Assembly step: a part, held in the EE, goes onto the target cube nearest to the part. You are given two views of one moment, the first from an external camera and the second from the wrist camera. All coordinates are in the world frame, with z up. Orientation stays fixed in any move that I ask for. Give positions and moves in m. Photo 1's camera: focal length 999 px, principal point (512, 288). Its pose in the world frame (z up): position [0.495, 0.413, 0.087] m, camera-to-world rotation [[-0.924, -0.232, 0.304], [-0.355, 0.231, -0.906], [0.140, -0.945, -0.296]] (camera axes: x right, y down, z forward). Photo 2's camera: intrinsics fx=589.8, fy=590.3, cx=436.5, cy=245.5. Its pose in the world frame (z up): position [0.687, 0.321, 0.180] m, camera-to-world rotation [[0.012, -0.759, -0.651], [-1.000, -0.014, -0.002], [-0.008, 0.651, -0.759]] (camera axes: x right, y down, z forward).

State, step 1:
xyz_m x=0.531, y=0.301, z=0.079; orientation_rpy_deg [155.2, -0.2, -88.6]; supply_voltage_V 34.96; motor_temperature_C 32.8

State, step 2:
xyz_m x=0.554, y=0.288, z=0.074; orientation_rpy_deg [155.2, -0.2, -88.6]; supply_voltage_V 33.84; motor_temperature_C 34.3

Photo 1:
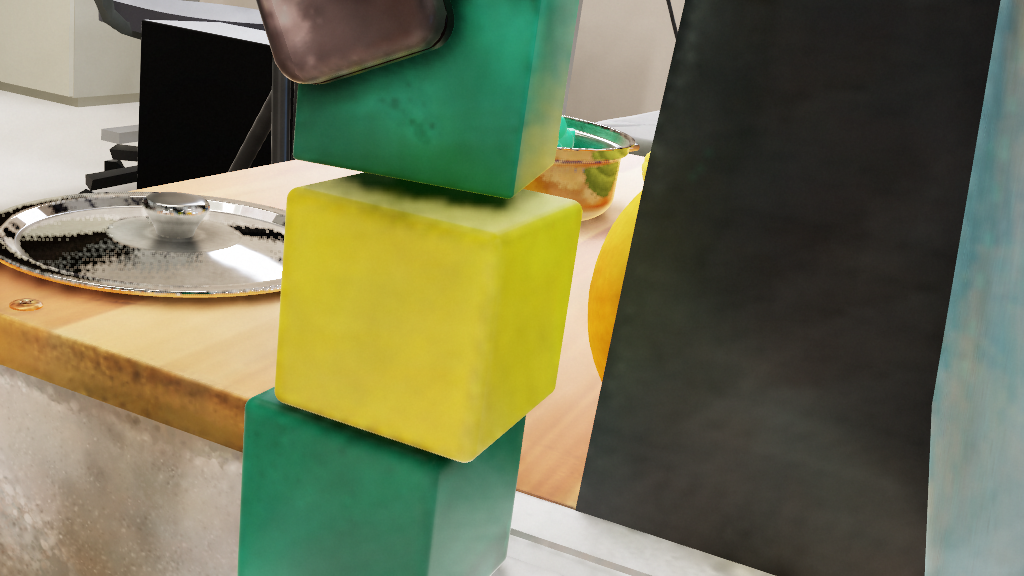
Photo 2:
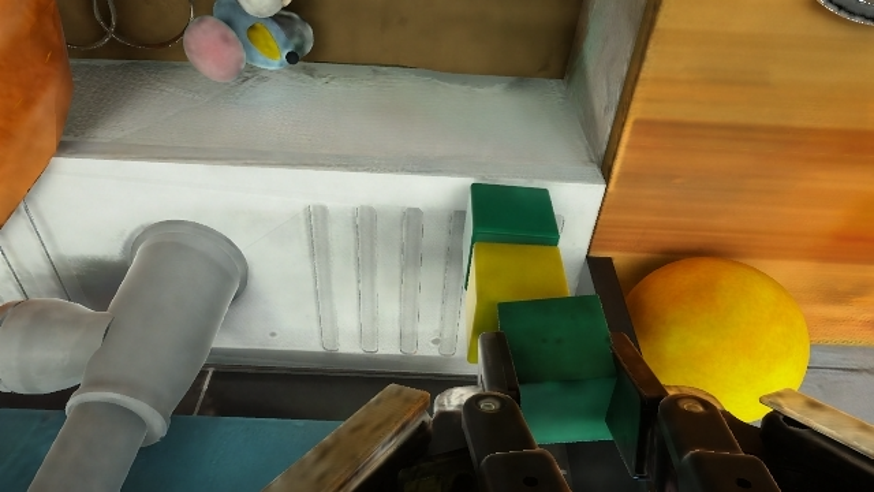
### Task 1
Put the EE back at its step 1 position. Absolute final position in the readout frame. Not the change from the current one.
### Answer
x=0.531, y=0.301, z=0.079
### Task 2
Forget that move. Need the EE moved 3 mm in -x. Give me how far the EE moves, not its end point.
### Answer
x=-0.003, y=0.000, z=0.000
